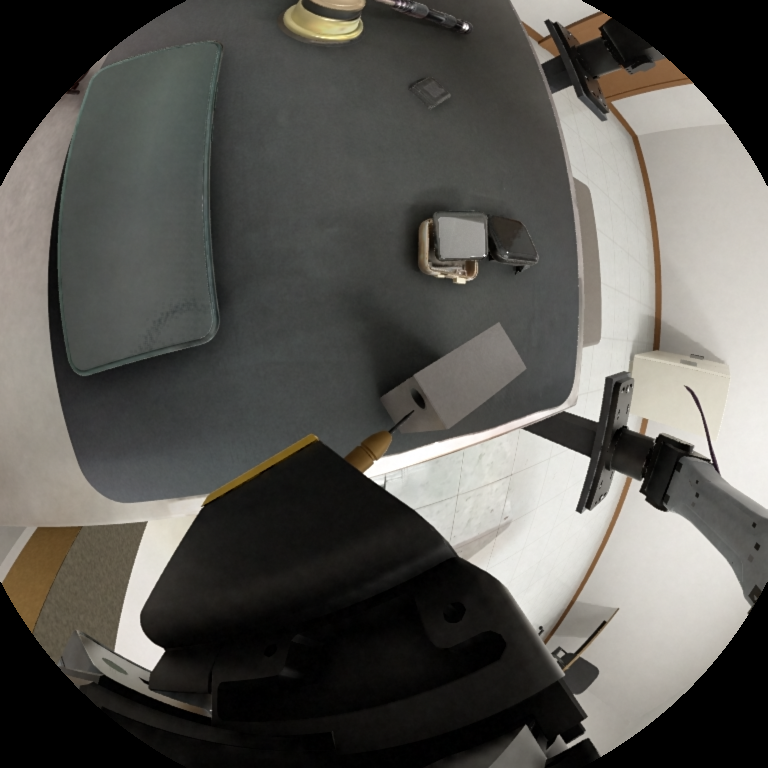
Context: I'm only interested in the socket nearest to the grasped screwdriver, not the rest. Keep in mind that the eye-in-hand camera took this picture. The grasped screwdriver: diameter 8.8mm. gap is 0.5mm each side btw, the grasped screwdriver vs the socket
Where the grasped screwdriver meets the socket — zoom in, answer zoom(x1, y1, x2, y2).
zoom(340, 370, 460, 490)
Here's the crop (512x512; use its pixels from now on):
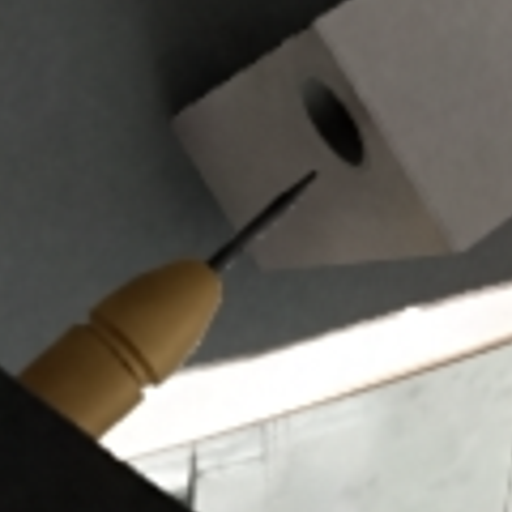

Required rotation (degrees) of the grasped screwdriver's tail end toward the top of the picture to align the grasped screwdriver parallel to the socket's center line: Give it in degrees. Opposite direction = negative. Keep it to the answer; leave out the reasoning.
8.9

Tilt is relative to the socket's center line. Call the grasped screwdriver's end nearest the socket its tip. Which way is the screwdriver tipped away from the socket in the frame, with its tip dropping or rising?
rising

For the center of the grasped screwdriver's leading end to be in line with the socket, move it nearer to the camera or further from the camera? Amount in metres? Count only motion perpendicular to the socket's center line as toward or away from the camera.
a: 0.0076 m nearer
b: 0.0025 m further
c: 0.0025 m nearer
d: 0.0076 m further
b

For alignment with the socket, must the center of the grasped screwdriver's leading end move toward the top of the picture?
yes

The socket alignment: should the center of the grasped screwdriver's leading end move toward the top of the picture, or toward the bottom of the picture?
up

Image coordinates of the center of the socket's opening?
(331, 121)

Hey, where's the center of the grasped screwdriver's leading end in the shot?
(316, 172)

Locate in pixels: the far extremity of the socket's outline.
(317, 131)

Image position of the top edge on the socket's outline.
(303, 77)

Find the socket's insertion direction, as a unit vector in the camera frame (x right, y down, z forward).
[0.82, -0.49, 0.28]

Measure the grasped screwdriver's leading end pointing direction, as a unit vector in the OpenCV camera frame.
[0.71, -0.59, 0.38]

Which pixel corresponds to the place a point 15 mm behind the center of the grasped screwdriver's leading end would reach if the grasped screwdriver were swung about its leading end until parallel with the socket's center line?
(177, 262)

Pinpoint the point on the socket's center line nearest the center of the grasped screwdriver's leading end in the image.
(289, 148)

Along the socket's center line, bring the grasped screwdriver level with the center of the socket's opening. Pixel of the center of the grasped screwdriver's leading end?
(358, 144)
